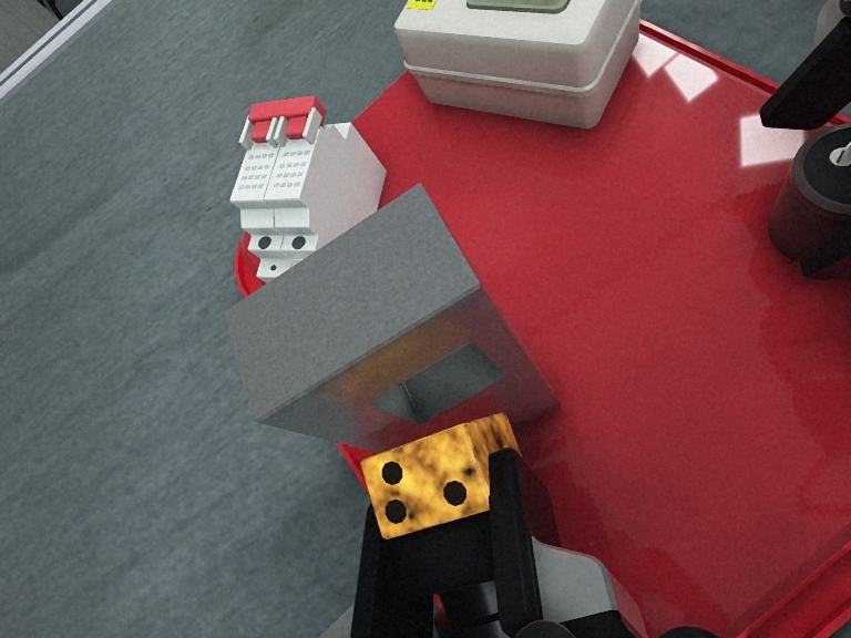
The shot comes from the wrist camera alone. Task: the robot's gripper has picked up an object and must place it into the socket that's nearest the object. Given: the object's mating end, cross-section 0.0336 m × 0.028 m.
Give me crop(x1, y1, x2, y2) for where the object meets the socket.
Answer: crop(160, 128, 670, 638)
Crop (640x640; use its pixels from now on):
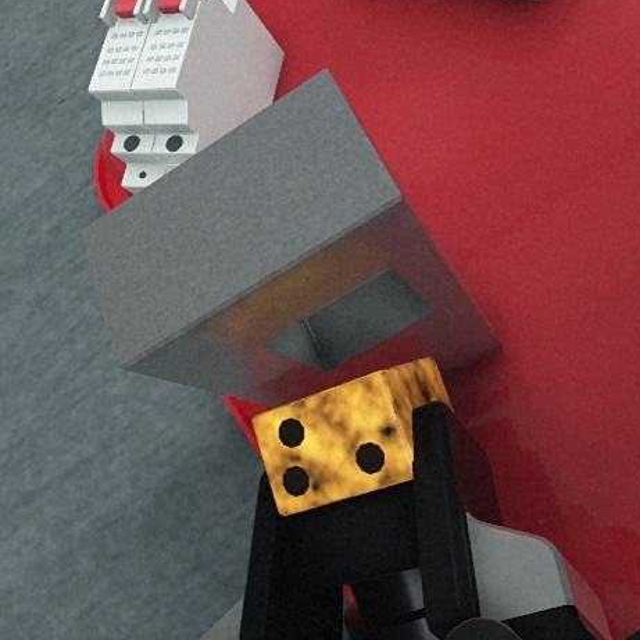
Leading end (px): (348, 384)
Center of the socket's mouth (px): (354, 326)
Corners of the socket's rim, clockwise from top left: (258, 344), (390, 265), (434, 311), (326, 373)
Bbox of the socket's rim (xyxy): [258, 265, 434, 373]
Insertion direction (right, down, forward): [-0.40, -0.79, 0.47]
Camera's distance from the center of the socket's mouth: 13.4 cm
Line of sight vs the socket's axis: 70 degrees
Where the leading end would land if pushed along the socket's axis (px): (328, 341)
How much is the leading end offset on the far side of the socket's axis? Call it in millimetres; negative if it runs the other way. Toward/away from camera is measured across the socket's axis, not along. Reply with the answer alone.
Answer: 1.3
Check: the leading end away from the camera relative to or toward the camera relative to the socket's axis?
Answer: Away
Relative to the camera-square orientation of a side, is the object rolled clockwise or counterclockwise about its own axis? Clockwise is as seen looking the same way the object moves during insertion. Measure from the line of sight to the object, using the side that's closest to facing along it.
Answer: Counterclockwise
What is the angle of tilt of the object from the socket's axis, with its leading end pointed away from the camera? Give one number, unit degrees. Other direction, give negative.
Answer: -15
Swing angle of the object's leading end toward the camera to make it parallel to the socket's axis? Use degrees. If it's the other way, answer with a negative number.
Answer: -15
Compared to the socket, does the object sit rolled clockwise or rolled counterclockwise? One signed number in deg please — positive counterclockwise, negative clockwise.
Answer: 9
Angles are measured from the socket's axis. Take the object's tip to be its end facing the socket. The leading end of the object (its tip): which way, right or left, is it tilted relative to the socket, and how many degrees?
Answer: Right, 6°
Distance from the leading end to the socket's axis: 6.2 mm
